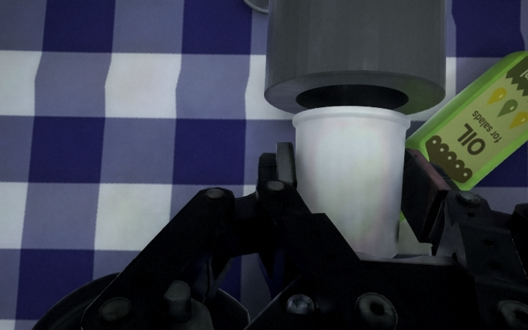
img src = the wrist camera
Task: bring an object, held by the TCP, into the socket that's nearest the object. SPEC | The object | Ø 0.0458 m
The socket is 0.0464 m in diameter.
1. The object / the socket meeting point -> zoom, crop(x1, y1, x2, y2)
crop(250, 0, 490, 240)
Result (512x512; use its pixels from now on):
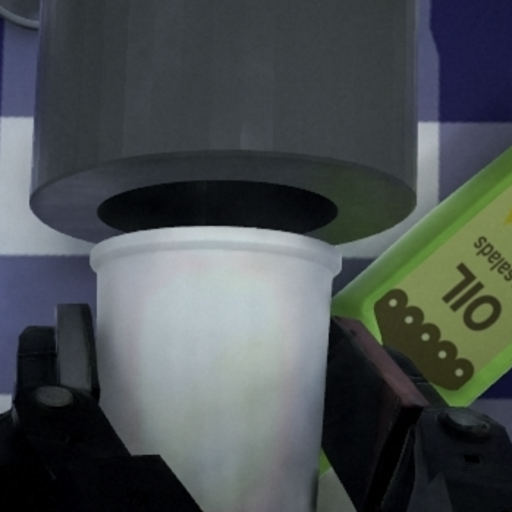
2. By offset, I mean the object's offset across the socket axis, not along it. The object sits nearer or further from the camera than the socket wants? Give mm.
Nearer, 7.9 mm.
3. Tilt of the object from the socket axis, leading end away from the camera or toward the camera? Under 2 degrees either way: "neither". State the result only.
neither
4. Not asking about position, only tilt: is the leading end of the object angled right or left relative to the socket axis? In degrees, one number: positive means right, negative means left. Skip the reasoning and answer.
0
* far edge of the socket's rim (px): [212, 243]
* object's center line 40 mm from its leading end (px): [203, 471]
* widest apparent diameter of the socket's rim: 242 px
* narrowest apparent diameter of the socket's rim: 63 px
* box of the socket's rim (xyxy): [96, 180, 338, 243]
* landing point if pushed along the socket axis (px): [214, 204]
